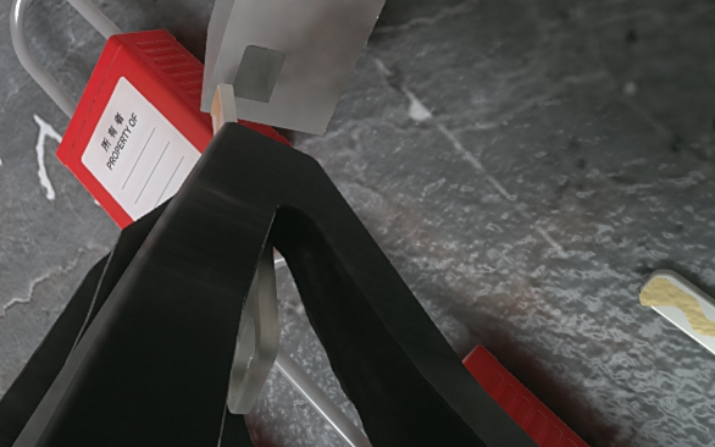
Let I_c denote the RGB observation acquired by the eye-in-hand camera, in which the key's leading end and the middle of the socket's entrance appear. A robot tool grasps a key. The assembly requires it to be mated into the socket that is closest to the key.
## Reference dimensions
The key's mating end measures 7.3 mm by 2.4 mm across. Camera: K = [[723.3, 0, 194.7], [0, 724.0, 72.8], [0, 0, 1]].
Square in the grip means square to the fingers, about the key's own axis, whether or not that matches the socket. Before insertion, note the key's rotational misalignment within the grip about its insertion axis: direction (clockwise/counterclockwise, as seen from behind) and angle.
Counterclockwise, 18.8°

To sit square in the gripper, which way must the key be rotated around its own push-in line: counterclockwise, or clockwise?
It must be rotated clockwise, by 18.8 degrees.

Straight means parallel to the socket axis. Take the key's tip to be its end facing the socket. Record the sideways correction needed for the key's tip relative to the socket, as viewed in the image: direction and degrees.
Right, 6.5°

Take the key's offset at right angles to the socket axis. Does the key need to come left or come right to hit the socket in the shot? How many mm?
Right, 6 mm

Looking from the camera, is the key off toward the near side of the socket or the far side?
Far side

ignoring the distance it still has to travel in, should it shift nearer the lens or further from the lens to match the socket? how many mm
nearer the lens, 2 mm
